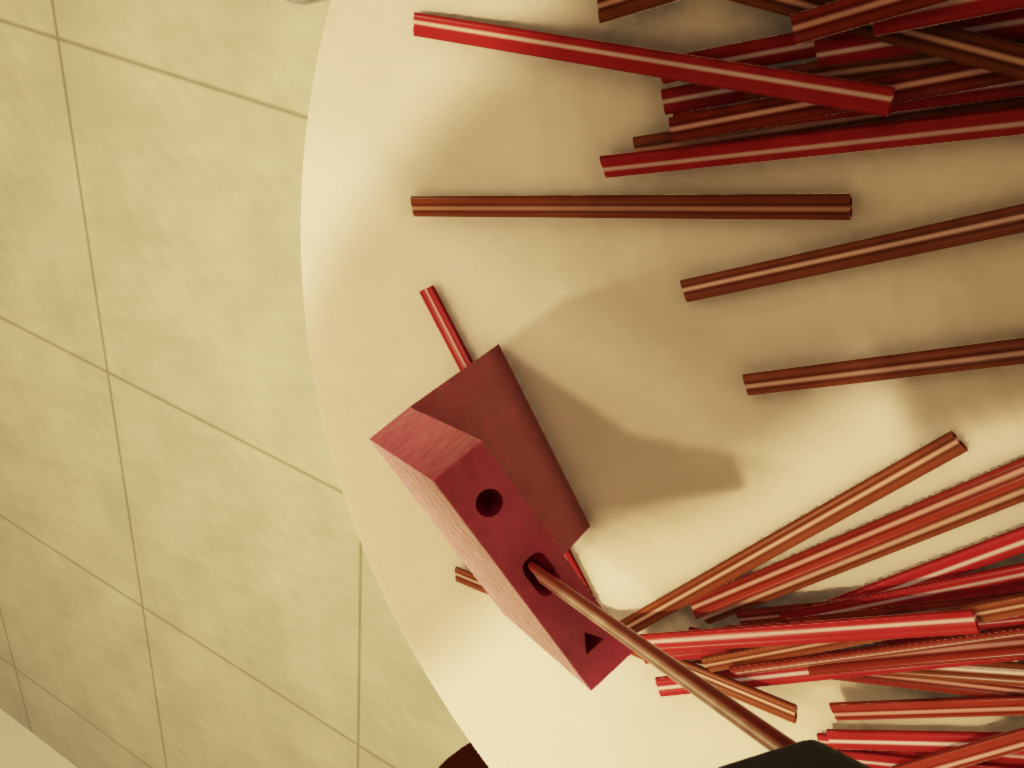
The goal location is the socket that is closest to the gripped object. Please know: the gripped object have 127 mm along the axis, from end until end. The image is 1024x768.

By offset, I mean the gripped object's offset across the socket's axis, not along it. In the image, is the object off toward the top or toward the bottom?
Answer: Top
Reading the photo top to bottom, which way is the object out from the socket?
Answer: Toward the top
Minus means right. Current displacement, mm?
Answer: 4.4 mm
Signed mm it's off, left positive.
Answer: 4.4 mm
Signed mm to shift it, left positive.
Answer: -4.4 mm
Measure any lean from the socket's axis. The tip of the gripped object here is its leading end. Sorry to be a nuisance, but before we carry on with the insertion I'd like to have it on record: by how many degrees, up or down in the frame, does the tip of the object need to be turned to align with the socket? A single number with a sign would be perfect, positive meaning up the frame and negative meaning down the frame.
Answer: +4°
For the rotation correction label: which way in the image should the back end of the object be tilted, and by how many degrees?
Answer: Right, 5°
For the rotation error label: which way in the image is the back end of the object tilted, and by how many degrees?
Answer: Left, 5°
